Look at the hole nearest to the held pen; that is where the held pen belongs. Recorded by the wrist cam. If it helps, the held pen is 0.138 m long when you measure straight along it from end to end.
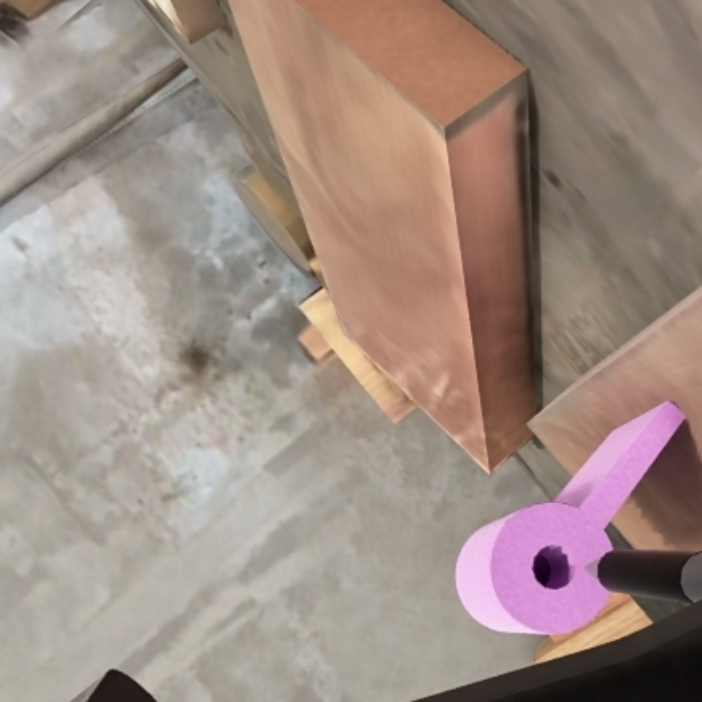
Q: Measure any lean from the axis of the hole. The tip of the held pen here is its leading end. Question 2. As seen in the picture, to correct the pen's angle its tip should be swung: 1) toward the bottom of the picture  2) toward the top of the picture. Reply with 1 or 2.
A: 1
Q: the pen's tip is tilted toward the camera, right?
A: yes
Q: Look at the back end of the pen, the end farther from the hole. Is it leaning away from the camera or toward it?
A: Away
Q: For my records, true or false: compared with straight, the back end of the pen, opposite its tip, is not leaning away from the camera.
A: False
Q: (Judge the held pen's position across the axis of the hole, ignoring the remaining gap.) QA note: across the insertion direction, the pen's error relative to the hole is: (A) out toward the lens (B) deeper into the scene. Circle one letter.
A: B
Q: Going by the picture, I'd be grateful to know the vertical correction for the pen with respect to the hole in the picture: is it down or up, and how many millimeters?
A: Up, 1.3 mm
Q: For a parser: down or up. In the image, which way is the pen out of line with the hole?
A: down
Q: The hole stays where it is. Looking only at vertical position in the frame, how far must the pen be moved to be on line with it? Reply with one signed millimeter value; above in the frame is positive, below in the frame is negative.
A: +1.3 mm
